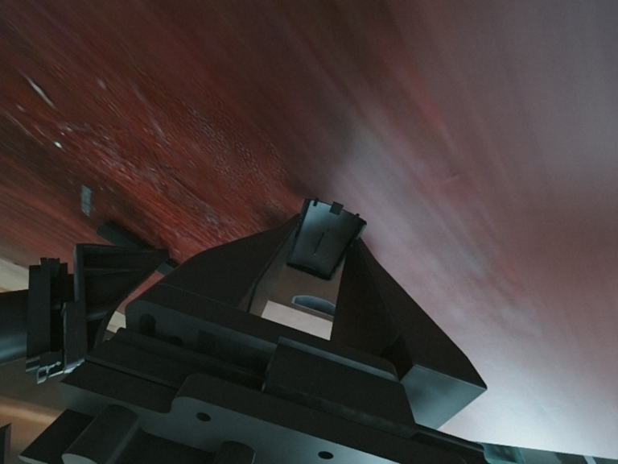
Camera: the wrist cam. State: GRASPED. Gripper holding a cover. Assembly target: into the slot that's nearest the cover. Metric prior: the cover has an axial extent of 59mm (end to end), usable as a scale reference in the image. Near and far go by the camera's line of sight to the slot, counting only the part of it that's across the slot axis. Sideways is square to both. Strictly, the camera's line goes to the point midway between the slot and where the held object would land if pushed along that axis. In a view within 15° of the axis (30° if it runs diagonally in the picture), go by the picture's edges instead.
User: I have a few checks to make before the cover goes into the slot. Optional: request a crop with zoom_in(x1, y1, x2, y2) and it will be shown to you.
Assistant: zoom_in(210, 180, 400, 370)
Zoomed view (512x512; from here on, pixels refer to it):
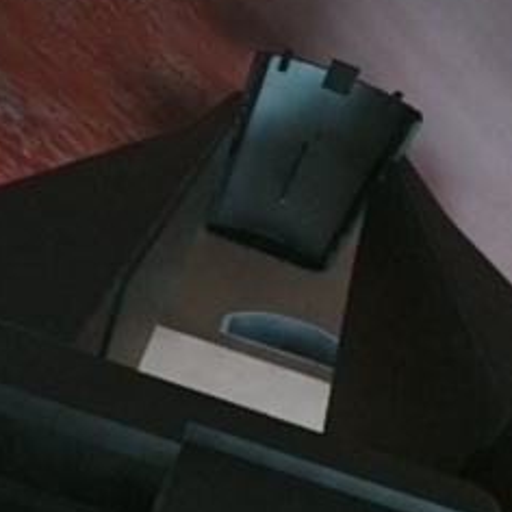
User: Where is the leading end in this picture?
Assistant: (264, 245)
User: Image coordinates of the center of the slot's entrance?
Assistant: (294, 337)
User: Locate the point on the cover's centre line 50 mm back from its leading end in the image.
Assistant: (329, 104)
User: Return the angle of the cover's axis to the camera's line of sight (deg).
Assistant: 41°
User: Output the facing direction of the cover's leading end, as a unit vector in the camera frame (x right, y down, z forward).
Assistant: [-0.28, 0.73, 0.63]
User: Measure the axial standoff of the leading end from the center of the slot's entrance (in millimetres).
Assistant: 25.1 mm
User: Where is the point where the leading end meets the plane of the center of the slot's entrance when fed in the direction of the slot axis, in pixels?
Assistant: (246, 294)
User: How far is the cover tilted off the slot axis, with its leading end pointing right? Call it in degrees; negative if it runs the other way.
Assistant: -3
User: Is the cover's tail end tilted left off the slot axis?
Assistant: no
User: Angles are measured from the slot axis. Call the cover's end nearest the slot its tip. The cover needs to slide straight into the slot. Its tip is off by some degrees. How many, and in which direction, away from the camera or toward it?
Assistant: 2 degrees, toward the camera.
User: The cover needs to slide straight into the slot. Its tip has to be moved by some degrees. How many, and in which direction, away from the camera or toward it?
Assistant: 2 degrees, away from the camera.
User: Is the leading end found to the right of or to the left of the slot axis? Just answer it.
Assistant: left
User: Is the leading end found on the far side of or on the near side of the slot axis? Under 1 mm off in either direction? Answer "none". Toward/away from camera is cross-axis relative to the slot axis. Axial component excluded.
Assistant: far side
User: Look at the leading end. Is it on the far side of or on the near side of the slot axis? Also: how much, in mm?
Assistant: far side, 5.9 mm
